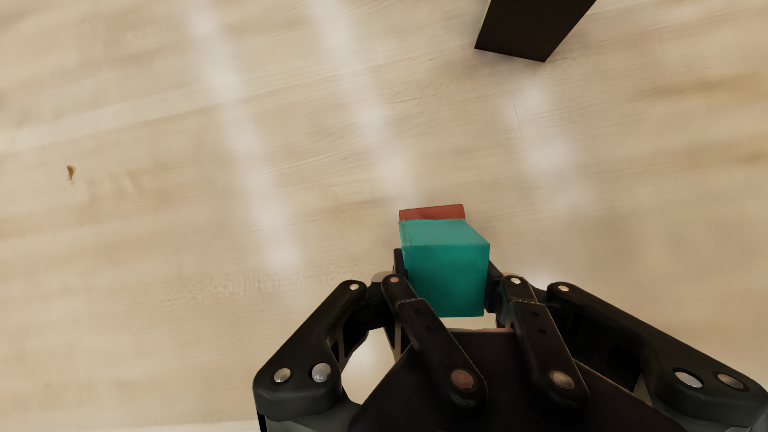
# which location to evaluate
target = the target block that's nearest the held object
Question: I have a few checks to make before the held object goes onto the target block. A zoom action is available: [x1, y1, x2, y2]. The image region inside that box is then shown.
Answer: [320, 180, 500, 360]
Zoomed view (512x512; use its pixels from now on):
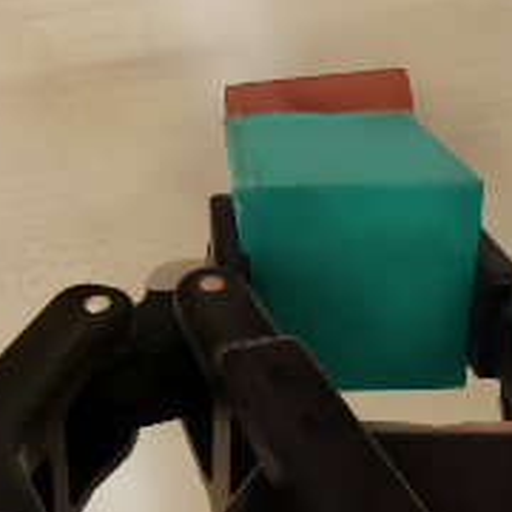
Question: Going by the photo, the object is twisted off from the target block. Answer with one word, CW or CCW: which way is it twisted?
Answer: CW
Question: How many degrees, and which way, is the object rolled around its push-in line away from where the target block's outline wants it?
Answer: 5° clockwise.
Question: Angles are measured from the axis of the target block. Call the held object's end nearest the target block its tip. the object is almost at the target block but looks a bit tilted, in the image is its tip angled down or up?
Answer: its tip is angled up.
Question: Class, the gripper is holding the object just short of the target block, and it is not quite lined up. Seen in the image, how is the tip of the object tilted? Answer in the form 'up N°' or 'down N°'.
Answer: up 16°
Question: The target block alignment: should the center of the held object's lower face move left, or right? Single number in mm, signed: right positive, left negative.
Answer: +3.0
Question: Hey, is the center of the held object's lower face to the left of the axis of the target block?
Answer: Yes
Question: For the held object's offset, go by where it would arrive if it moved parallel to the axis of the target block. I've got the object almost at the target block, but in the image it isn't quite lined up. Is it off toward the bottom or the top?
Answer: bottom
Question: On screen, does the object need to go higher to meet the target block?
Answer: Yes
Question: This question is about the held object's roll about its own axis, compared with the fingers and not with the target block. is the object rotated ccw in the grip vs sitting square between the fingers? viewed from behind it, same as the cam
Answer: yes
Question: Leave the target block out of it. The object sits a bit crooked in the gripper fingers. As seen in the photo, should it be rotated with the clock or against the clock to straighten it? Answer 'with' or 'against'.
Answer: with
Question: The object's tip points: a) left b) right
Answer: a
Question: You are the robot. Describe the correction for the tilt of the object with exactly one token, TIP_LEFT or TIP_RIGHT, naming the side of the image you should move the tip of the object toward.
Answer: TIP_RIGHT
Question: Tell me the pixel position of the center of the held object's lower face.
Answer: [315, 197]
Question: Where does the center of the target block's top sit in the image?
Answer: [323, 167]
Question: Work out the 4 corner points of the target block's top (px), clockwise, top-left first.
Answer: [221, 84], [409, 65], [428, 254], [239, 267]
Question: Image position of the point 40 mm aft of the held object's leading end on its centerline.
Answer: [350, 278]
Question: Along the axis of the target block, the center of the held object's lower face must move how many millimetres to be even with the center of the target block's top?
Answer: Can't tell exactly from nearly end-on: about 9 to 30 mm. A look from the side would help.
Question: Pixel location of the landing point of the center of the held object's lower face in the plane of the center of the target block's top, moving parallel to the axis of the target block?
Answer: [312, 191]
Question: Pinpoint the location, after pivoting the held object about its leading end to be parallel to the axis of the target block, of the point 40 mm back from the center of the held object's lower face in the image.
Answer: [328, 222]
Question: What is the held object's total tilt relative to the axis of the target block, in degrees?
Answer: 17°
